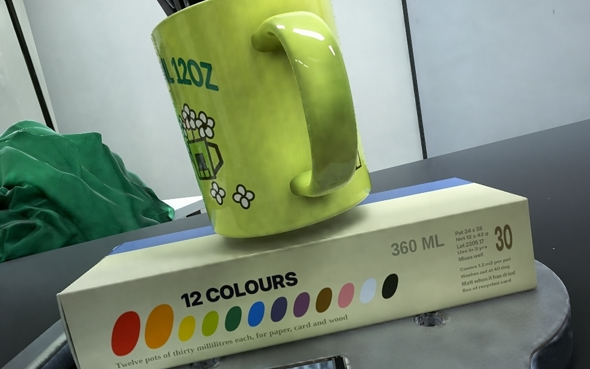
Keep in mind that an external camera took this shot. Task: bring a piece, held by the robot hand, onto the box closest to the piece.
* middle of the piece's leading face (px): (292, 206)
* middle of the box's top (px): (294, 223)
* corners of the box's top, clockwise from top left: (51, 295), (118, 243), (455, 176), (530, 197)
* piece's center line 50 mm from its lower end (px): (267, 112)
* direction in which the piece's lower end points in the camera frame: [0.24, 0.95, 0.19]
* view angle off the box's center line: 76°
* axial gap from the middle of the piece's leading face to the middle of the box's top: 8.3 mm
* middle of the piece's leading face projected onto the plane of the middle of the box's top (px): (295, 222)
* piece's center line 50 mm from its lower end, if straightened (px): (274, 111)
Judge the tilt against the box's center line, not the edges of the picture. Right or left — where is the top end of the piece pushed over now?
It is pushed over to the left.
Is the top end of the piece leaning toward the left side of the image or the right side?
Left side
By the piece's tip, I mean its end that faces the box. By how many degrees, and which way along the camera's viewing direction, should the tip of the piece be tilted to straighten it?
2° toward the camera
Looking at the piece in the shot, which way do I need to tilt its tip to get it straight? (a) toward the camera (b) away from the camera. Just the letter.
a
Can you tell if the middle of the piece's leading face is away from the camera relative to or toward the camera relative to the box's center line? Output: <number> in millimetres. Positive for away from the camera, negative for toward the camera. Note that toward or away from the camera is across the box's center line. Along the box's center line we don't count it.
3.3
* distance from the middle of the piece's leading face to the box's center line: 3.4 mm
